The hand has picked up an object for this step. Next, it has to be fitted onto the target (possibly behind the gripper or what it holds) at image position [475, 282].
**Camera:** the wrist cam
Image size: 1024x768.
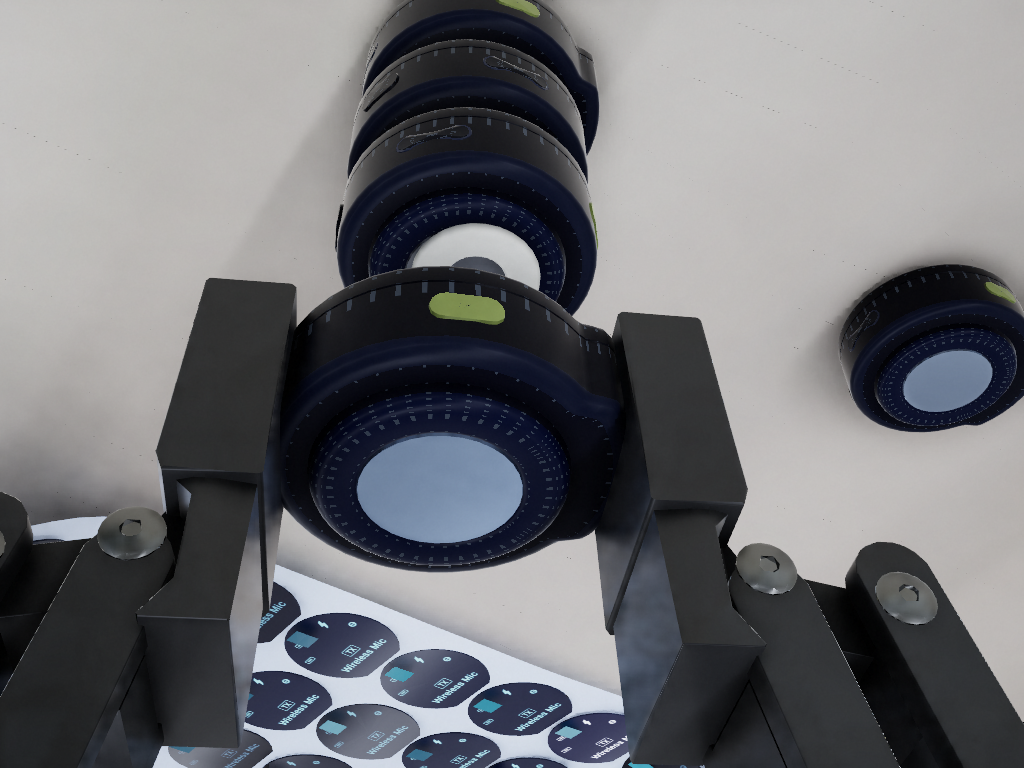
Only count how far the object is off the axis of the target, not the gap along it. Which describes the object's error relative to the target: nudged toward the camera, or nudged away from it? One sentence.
It's nudged toward the camera.

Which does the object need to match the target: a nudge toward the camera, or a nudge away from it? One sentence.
It needs a nudge away from the camera.

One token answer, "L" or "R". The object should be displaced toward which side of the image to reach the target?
R

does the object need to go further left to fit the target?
no
